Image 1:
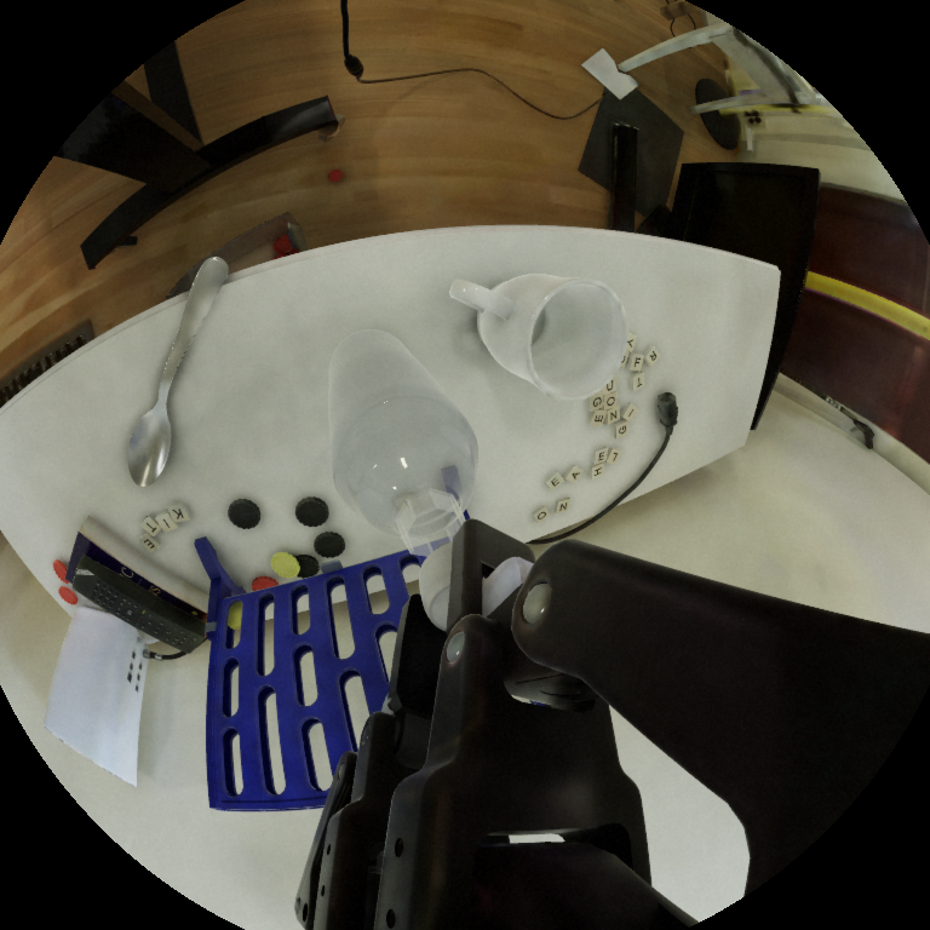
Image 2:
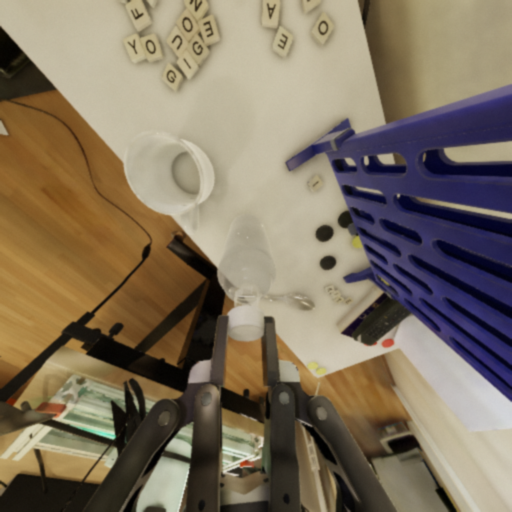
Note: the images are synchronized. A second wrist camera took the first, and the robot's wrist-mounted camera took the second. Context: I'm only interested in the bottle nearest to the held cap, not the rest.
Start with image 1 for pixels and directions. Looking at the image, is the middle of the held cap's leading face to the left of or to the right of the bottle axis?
right
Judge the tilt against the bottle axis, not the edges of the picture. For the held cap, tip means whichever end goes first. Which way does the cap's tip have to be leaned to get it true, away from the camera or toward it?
Toward
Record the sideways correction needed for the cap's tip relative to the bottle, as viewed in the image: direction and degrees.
Left, 9°
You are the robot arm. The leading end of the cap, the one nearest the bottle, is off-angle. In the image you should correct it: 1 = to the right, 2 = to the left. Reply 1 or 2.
2
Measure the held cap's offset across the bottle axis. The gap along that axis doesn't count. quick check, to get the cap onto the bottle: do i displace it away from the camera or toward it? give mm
toward the camera, 3 mm
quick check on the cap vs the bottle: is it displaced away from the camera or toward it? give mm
away from the camera, 3 mm
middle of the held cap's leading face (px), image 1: [466, 575]
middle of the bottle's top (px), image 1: [435, 532]
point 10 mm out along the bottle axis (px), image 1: [444, 554]
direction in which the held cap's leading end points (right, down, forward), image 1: [-0.15, -0.44, 0.89]
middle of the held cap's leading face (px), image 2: [246, 316]
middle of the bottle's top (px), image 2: [246, 303]
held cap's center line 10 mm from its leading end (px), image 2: [246, 329]
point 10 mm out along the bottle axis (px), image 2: [246, 311]
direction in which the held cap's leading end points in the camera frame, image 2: [-0.03, -0.64, 0.76]
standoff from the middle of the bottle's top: 19 mm
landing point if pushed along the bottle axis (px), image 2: [246, 299]
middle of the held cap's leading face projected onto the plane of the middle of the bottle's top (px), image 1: [447, 534]
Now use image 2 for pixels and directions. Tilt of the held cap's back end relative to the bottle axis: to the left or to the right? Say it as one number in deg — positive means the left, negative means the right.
0
